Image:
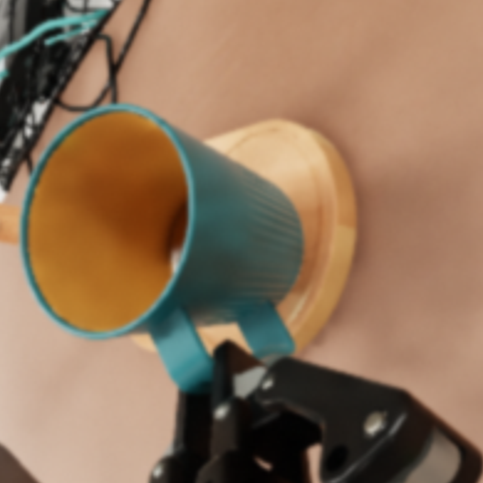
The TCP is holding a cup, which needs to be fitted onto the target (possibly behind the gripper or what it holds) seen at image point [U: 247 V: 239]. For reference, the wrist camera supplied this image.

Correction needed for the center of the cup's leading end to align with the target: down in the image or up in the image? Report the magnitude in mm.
Up, 5 mm

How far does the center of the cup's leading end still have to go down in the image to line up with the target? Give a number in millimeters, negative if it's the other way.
-5

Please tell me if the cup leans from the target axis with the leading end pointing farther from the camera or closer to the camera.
Farther

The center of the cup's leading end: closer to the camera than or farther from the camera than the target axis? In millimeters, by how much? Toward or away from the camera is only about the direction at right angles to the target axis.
Closer, 31 mm
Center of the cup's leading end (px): [238, 248]
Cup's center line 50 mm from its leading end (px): [176, 235]
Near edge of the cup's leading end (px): [303, 264]
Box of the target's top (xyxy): [185, 130, 329, 353]
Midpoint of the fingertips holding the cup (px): [225, 378]
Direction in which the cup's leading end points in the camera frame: [0.49, 0.07, 0.87]
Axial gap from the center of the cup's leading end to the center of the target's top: 26 mm
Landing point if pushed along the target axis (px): [280, 258]
